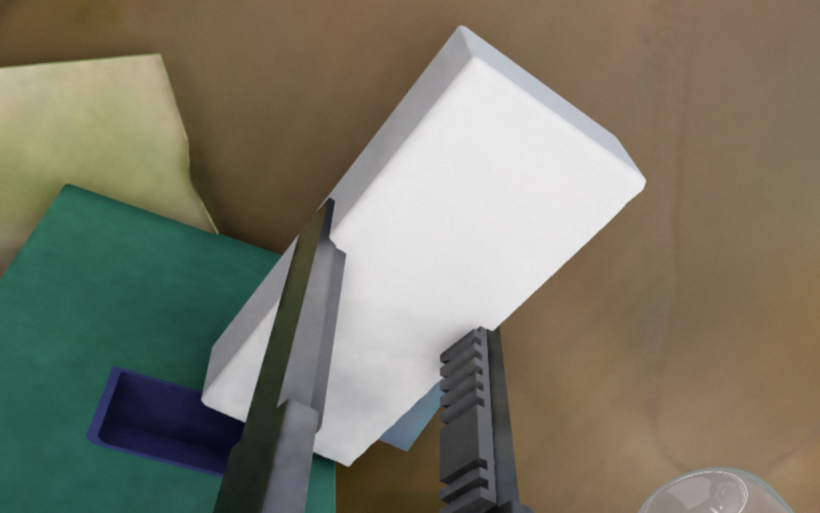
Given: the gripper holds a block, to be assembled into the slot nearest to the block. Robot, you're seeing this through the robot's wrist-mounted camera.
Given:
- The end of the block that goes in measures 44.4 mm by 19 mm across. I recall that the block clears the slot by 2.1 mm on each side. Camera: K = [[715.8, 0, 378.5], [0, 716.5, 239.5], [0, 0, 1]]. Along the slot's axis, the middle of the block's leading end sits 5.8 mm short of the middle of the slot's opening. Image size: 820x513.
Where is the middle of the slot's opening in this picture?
(206, 430)

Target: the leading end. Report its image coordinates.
(278, 410)

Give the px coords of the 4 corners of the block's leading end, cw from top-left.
(209, 351), (347, 413), (348, 469), (197, 406)

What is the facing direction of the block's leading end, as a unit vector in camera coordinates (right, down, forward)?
[-0.58, 0.68, 0.44]

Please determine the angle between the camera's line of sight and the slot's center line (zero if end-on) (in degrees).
43 deg

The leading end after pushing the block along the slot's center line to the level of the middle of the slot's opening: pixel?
(270, 425)

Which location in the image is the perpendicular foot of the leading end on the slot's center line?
(213, 415)

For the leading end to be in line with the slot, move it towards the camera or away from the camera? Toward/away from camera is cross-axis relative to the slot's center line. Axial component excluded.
Towards

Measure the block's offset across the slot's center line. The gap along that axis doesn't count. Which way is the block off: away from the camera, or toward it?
away

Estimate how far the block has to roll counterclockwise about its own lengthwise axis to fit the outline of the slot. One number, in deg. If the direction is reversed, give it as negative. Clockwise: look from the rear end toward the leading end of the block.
-1

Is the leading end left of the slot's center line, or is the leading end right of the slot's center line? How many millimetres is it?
Right, 14.3 mm

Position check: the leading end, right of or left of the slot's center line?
Right
